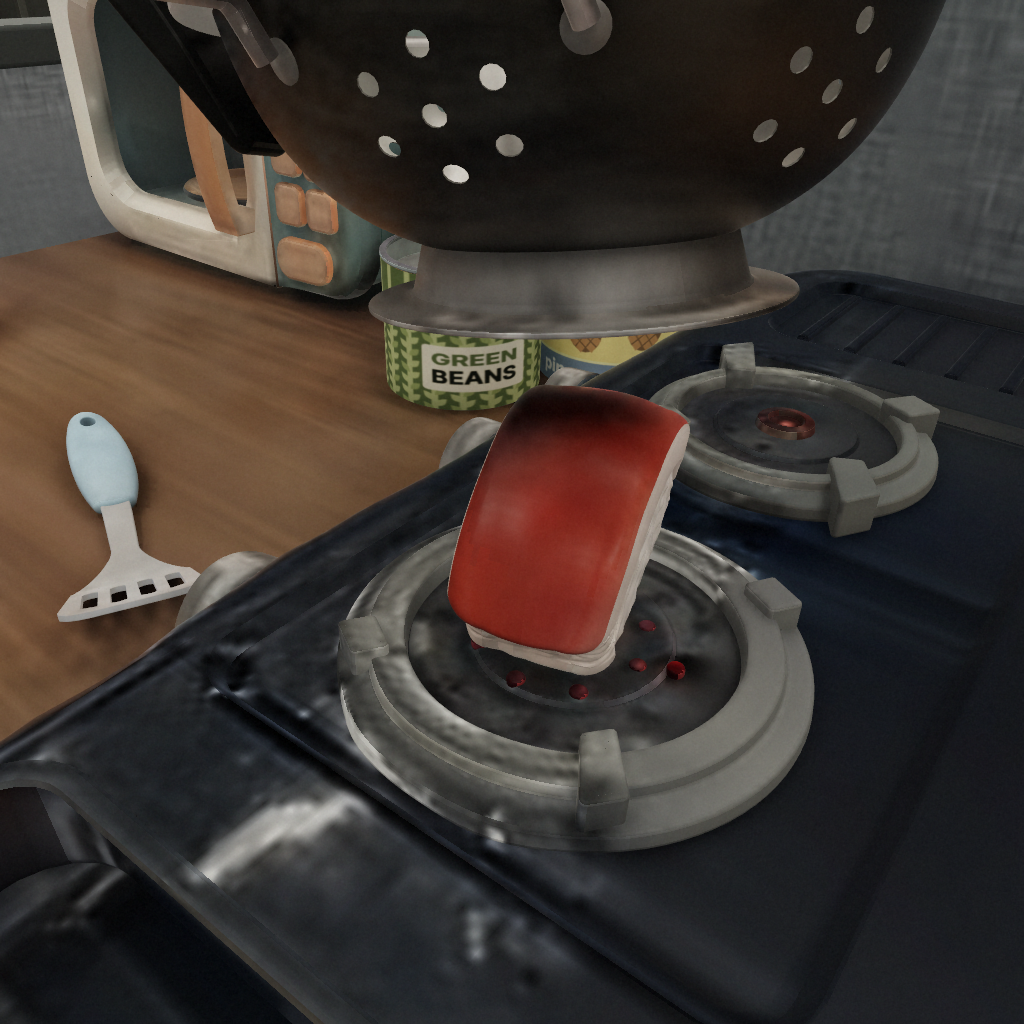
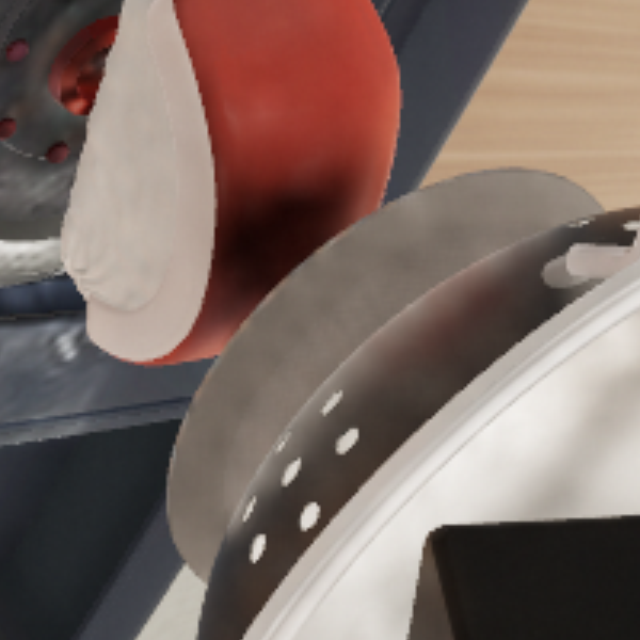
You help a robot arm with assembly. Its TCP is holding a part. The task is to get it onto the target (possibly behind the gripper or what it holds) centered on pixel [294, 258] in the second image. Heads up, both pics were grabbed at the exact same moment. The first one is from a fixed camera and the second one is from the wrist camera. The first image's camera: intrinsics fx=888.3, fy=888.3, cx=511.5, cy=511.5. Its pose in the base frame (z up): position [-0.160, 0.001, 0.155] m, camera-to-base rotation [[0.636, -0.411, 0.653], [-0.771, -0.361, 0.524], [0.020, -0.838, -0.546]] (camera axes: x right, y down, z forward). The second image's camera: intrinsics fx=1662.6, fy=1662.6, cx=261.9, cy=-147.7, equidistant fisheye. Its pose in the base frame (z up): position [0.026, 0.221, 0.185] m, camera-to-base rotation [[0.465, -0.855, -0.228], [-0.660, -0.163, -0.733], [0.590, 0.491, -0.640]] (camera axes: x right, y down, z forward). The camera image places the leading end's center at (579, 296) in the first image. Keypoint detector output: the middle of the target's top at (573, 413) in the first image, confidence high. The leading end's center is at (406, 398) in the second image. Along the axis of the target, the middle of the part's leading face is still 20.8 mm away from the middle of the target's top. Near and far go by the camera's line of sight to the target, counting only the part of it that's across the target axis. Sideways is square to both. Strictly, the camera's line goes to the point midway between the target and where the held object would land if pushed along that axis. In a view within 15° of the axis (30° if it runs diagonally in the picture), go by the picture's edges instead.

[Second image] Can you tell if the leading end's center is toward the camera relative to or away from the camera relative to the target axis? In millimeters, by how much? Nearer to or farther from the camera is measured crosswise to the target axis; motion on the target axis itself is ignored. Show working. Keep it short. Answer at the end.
The second image: leading end at (406, 398), target at (294, 258)
The first image: leading end at (579, 296), target at (573, 413)
Let g be the gap along the axis, d the offset away from the second image's camera, and s the offset to the right in the second image
s ≈ -1.9 mm
In the second image it looks 19.9 mm out along the axis: 0.87 g + 0.49 d = 19.9
In the first image it looks 16.8 mm out along the axis: 0.89 g - 0.4 d + 0.2 s = 16.8
Solving: g = 20.9 mm, d = 3.5 mm
Final answer: Away, 3.5 mm
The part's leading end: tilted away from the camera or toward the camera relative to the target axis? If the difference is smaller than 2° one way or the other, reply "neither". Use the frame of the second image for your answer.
Away
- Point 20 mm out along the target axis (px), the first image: (580, 292)
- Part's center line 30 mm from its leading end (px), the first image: (573, 64)
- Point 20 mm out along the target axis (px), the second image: (405, 372)
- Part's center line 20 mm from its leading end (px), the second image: (516, 510)
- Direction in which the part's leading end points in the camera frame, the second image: [-0.51, -0.37, 0.78]
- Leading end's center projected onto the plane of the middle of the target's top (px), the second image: (292, 280)
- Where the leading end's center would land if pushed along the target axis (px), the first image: (571, 424)
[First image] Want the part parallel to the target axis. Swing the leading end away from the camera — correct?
Yes
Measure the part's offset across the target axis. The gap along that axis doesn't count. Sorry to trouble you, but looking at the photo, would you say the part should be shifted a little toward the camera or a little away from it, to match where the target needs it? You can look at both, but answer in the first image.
away
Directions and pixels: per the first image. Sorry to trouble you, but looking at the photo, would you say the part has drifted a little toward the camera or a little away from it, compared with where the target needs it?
toward
